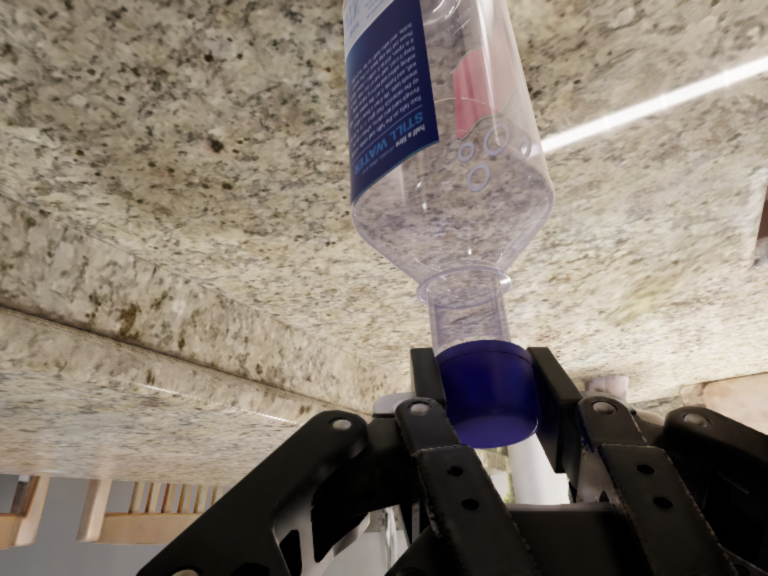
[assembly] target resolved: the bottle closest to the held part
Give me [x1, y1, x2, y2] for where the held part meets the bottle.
[390, 300, 580, 490]
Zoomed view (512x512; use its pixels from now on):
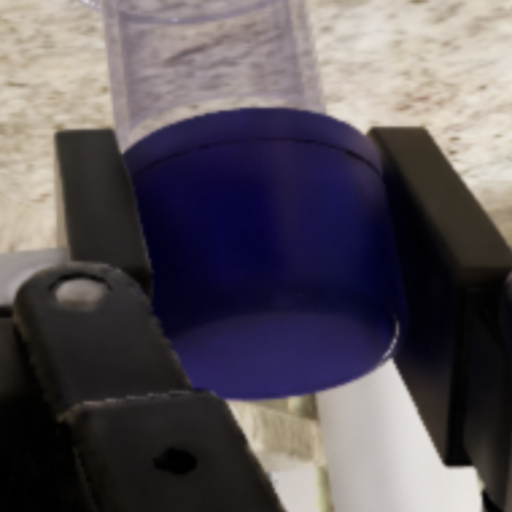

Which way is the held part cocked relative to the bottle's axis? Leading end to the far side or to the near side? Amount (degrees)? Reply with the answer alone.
12° to the far side

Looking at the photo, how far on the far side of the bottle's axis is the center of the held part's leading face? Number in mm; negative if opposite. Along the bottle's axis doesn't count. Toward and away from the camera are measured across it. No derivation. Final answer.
-1.7

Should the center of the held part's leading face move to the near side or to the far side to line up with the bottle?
Far side
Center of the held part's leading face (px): [241, 175]
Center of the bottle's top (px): [220, 129]
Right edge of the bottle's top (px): [329, 115]
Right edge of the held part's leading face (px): [379, 160]
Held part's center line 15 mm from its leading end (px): [258, 297]
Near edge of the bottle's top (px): [215, 93]
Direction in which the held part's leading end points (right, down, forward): [-0.01, -0.80, 0.60]
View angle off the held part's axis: 62°
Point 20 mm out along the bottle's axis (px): [244, 297]
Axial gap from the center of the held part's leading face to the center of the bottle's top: 6.4 mm
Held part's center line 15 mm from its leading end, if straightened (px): [260, 305]
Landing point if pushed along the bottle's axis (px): [233, 123]
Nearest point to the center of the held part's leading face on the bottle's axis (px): [228, 181]
